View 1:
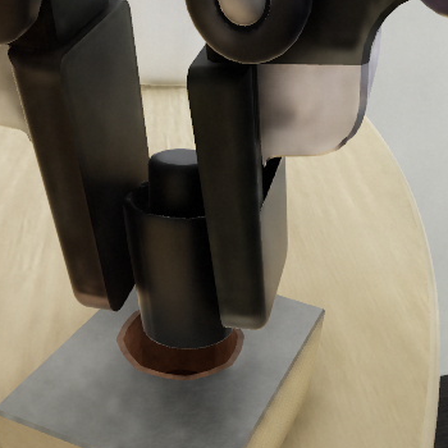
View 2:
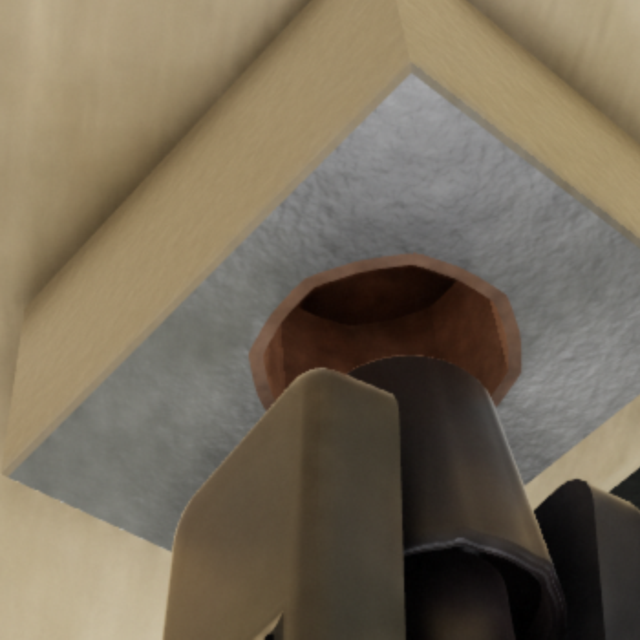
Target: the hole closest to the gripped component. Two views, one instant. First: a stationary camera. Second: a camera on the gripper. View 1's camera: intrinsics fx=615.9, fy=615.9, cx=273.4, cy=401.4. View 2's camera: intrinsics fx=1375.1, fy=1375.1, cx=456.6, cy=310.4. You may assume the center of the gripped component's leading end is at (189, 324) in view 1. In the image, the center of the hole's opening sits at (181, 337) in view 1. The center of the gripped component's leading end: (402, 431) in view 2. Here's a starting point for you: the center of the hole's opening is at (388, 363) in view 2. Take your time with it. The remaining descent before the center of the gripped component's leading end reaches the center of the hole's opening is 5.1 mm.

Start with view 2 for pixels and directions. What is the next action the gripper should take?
Swing the gripped component's rear end 7° away from the camera, pivoting on its leading end. Move the gripped component 0.30 cm towards the camera. Then slide it straight in.
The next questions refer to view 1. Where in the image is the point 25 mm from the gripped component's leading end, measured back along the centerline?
(182, 180)
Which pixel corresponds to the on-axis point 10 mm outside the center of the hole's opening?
(181, 291)
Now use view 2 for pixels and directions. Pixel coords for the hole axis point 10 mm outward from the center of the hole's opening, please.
(402, 449)
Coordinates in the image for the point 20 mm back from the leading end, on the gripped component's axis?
(433, 609)
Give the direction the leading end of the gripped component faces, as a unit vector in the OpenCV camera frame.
[-0.14, -0.55, 0.83]
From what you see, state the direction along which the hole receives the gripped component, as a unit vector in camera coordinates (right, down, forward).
[-0.15, -0.64, 0.76]
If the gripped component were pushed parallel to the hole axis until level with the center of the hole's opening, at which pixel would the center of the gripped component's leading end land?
(395, 389)
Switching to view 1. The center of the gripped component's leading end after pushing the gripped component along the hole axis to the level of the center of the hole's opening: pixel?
(189, 347)
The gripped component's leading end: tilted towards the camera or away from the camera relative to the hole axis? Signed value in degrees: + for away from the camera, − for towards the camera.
-6
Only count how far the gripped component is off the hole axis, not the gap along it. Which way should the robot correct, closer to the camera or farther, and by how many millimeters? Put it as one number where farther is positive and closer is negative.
+2.7 mm
